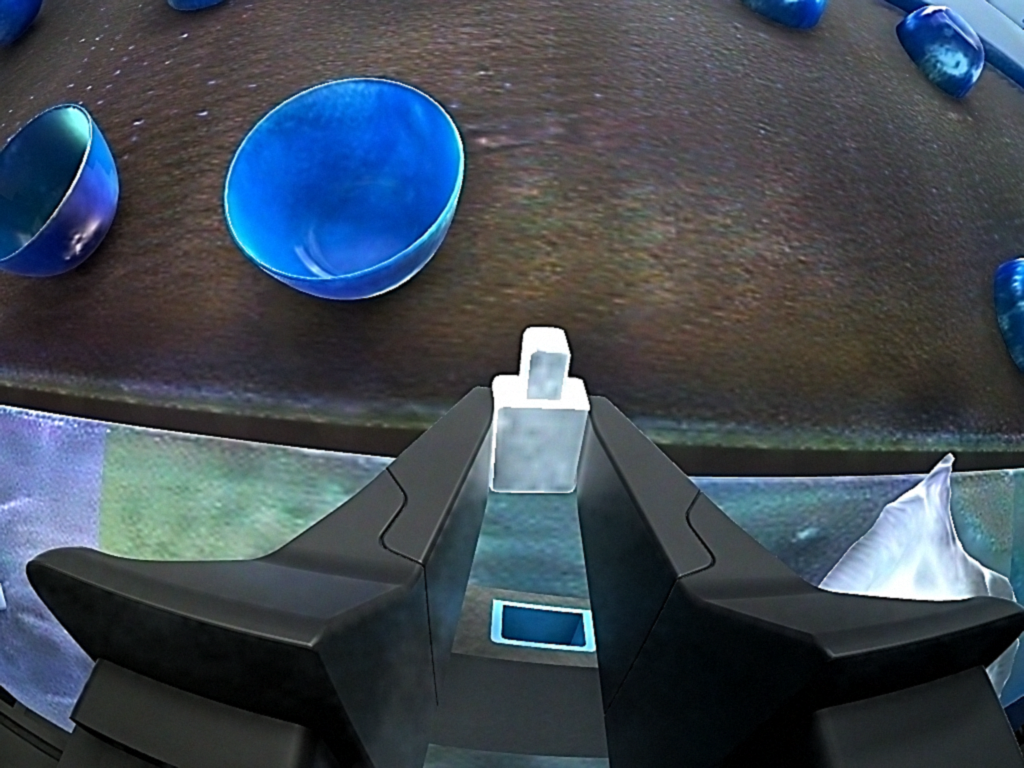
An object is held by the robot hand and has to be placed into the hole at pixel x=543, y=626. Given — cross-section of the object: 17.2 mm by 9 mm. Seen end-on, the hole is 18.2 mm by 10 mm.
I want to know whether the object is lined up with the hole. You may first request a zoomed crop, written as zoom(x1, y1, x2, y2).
zoom(130, 198, 700, 768)
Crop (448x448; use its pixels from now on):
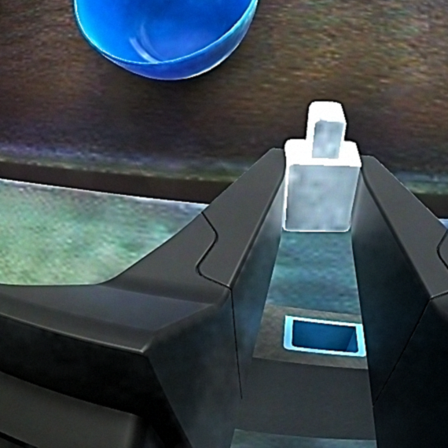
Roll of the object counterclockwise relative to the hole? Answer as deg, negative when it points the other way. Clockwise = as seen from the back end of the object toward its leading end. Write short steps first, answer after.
Across its leading end, its midline runs from (281, 219) to (347, 221)
Matched to the hole, that would run from (281, 218) to (347, 223)
So it's rolled about 5° counterclockwise
Answer: 5
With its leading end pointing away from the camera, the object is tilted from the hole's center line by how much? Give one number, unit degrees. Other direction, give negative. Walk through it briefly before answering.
If it were straight, the object would be seen about 58° from end-on
It's seen about 47° from end-on
Its back end leans 58 - 47 = 11° closer to the camera, so its leading end points farther from the camera
Answer: 11
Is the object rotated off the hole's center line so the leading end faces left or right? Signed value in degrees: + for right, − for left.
3
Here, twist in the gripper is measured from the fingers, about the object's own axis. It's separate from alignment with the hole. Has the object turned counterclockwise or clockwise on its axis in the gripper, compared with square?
counterclockwise
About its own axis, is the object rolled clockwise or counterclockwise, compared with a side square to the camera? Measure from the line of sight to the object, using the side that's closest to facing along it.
counterclockwise
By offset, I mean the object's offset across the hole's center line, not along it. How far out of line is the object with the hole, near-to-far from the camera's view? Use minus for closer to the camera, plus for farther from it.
+11.3 mm
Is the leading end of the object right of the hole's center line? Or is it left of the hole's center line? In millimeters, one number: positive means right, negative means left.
-10.6
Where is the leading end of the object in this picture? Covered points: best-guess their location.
(314, 220)
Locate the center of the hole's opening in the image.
(325, 336)
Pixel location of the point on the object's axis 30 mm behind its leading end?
(327, 118)
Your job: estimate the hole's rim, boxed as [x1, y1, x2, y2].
[291, 319, 358, 352]
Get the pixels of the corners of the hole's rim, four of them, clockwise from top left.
(292, 319), (355, 326), (358, 352), (291, 346)
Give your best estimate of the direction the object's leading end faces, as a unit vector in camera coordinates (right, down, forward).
[-0.07, 0.84, 0.54]
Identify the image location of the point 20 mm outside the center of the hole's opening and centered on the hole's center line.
(341, 284)
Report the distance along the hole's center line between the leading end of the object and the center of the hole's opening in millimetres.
29.3 mm
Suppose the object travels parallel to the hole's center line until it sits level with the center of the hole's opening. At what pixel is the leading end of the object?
(296, 300)
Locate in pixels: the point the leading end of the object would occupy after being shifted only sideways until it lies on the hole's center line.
(350, 256)
